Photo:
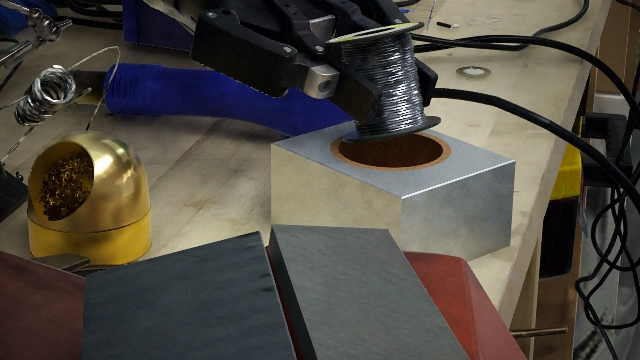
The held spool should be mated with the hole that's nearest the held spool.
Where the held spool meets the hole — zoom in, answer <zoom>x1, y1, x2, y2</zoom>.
<zoom>250, 0, 480, 230</zoom>
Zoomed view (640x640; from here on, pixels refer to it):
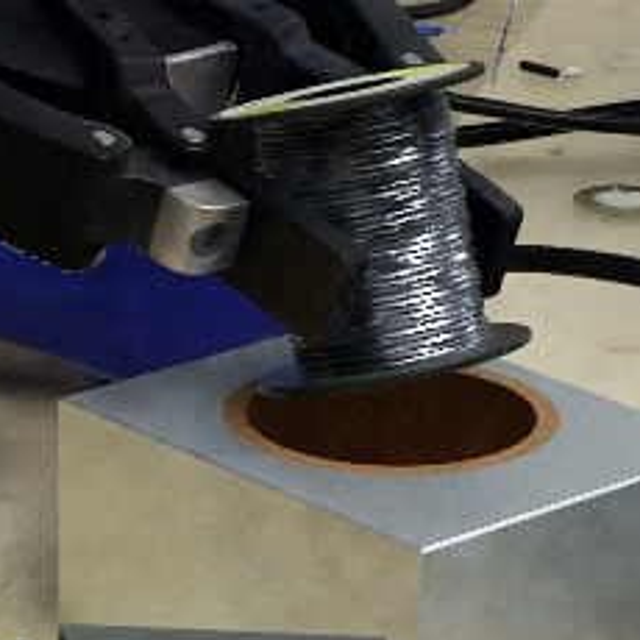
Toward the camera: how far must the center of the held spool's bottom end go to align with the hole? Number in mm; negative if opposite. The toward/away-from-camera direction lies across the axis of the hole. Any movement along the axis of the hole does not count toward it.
-0.6
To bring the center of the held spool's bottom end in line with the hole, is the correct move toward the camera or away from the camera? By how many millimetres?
0.6 mm away
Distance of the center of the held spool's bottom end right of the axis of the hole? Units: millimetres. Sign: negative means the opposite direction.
+0.5
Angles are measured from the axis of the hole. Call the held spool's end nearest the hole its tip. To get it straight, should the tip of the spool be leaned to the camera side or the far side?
Lean it 11° to the far side.
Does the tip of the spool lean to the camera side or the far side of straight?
It leans to the camera side, by 11°.
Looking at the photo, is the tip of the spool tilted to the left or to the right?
To the right.
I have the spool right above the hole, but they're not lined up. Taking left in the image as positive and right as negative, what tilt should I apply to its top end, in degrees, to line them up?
-13°
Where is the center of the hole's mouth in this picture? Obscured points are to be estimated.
(391, 414)
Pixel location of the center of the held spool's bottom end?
(395, 364)
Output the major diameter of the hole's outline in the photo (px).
291
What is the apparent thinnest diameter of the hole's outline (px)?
101
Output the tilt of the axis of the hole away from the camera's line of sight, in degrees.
70
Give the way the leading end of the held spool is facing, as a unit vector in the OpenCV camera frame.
[0.20, 0.97, 0.16]
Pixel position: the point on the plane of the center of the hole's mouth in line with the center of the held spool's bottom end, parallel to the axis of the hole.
(393, 415)
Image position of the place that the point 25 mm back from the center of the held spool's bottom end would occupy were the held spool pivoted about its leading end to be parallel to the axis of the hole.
(398, 243)
